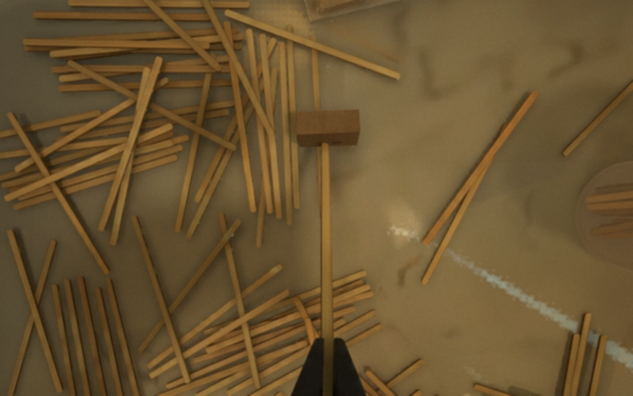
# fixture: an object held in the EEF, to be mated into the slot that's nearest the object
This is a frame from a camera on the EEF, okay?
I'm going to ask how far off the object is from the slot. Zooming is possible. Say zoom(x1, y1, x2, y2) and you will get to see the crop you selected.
zoom(280, 100, 380, 200)
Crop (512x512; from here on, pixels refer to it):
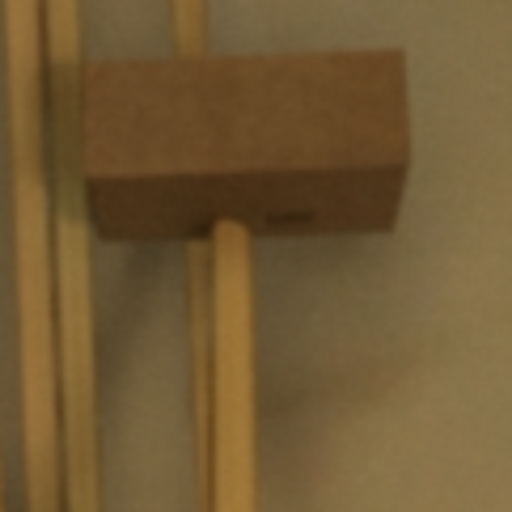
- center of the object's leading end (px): (230, 225)
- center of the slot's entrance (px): (290, 218)
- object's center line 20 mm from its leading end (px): (231, 342)
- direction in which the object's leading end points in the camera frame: [0.01, -0.78, 0.63]
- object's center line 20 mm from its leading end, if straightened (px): (236, 381)
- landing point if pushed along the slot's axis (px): (229, 205)

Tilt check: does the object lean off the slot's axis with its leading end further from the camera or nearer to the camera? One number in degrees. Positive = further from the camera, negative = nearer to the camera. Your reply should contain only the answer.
+25

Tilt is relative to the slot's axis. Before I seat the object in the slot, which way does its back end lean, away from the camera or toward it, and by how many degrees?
Toward the camera, by 25 degrees.

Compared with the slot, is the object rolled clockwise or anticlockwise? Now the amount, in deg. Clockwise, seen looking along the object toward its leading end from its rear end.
Can't tell exactly from this view: probably between 33° clockwise and 15° anticlockwise. I'd look again from closer, or from another side.

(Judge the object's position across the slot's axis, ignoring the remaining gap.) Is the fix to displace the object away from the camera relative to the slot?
Yes
